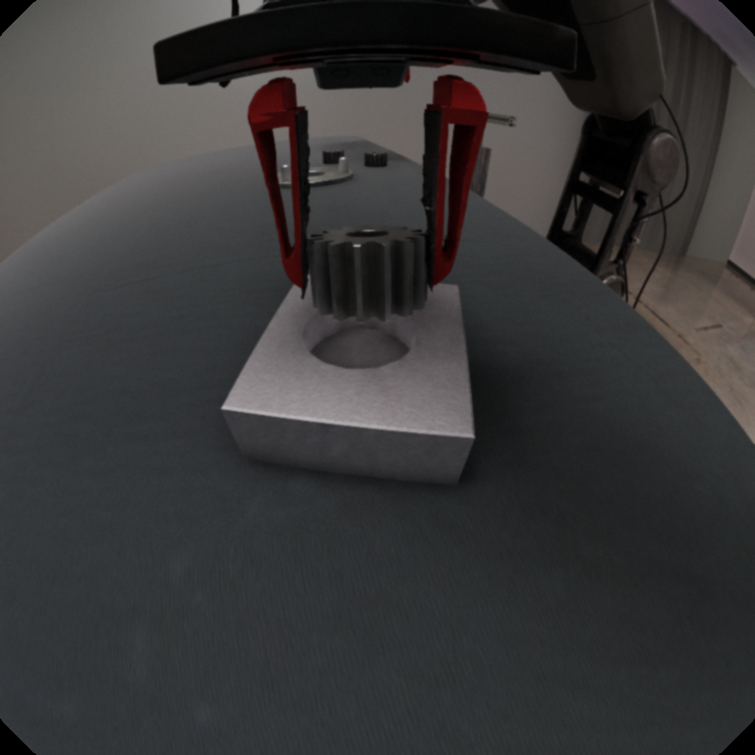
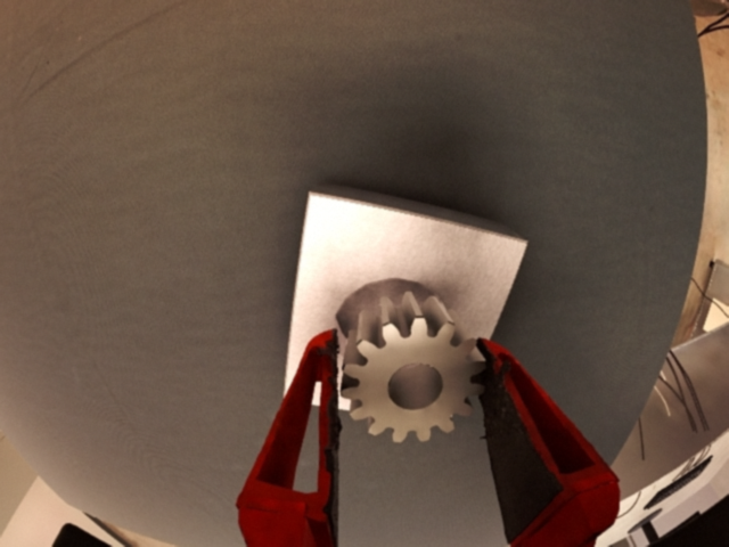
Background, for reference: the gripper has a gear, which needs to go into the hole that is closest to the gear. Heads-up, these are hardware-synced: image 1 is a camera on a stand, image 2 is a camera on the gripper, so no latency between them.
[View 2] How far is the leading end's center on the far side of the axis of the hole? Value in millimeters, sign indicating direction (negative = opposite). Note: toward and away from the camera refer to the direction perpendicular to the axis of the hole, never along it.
0

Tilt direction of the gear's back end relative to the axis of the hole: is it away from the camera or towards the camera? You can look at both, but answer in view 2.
Towards

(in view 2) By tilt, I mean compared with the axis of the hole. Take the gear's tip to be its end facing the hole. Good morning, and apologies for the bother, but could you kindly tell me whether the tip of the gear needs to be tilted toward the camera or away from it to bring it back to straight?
Toward

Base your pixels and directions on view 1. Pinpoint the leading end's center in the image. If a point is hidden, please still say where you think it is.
[370, 300]

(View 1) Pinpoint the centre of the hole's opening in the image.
[359, 330]

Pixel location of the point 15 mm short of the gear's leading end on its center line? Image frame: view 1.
[368, 262]

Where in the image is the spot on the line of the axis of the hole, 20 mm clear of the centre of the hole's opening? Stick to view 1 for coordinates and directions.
[358, 285]

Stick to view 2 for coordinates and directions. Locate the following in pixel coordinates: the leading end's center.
[406, 349]

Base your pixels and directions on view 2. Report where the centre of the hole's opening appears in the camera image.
[391, 332]

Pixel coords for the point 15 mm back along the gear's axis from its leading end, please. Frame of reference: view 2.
[411, 369]

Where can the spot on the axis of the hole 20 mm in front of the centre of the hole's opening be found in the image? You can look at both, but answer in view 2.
[396, 364]

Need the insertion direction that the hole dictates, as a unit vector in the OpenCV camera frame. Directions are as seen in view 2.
[-0.01, -0.38, 0.92]

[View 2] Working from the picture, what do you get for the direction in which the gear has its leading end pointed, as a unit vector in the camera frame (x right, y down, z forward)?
[0.02, -0.20, 0.98]

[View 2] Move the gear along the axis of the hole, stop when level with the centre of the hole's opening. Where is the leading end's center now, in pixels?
[402, 329]

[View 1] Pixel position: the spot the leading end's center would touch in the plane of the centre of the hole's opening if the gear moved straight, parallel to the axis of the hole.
[369, 328]
